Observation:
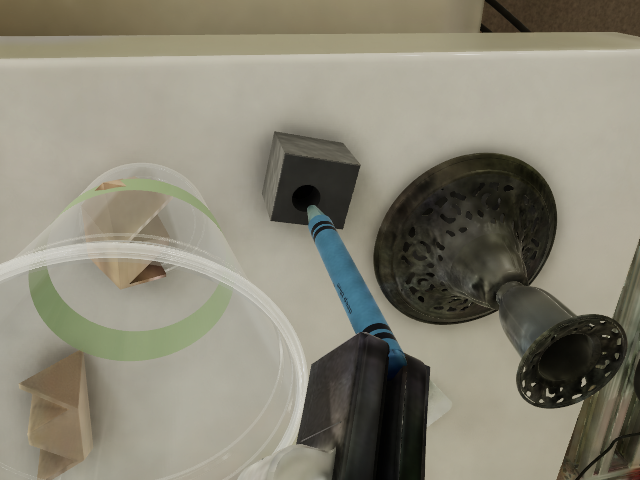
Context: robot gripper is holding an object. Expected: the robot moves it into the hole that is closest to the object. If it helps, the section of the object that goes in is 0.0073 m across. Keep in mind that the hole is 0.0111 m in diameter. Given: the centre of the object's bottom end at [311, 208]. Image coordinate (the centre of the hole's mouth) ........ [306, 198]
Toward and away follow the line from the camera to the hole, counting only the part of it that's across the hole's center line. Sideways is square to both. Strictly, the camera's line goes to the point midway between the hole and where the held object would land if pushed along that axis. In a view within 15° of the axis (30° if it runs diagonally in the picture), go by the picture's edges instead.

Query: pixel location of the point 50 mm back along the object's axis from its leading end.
[352, 290]
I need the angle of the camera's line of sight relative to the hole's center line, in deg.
26.3°
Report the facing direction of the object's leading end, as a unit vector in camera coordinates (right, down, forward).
[-0.22, -0.47, 0.85]
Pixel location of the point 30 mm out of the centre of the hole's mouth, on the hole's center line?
[323, 234]
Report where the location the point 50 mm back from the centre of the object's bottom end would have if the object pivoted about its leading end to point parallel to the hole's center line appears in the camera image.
[350, 288]
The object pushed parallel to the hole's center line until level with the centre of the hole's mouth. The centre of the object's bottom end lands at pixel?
[299, 183]
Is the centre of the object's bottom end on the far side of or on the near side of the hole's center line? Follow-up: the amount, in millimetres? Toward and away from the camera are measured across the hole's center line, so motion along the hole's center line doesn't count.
Near side, 7 mm
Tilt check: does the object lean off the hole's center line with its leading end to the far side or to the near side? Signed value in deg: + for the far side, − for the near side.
-0.6
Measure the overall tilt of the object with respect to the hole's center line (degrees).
0.6°
